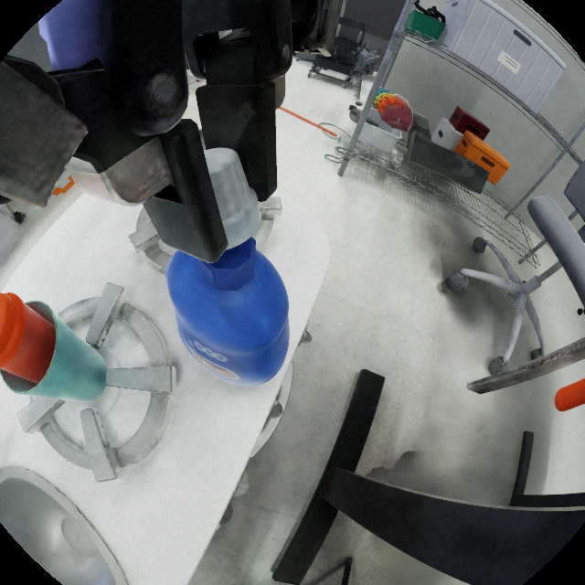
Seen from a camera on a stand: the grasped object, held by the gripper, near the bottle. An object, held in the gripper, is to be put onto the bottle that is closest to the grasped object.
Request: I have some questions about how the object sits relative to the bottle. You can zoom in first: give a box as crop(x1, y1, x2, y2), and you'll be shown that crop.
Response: crop(160, 170, 300, 310)
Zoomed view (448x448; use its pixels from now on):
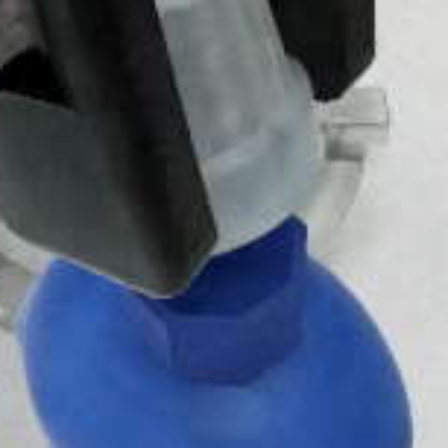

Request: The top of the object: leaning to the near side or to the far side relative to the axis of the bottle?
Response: far side

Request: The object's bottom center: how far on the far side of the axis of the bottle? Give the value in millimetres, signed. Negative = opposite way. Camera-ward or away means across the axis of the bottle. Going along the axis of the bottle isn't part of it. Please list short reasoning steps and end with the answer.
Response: Bottom at (205, 177), bottle at (216, 249)
Gap along the axis ≈ 3.6 mm
Pushed straight on, it lands at (206, 201)
Its miss has a component of 49.1 px to the far side
Scale that way ≈ 7.51 px/mm
Offset = 49.1 / 7.51 = 6.5 mm
Answer: 6.5

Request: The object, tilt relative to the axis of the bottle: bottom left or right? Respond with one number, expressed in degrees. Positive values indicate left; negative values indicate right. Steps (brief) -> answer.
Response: Bottom at (205, 177)
10 mm back along its center line: (177, 98)
If it were straight, that would be at (204, 104)
The difference has a component of 26.7 px left
At about 10.77 px/mm, that's 26.7 / 10.77 = 2.5 mm
Its top leans asin(2.5 / 10) = 14° that way, so its bottom points right
Answer: -14
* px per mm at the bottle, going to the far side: 7.9
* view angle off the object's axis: 54°
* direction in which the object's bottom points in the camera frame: [0.09, 0.57, 0.82]
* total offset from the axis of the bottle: 6.6 mm
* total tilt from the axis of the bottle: 17°
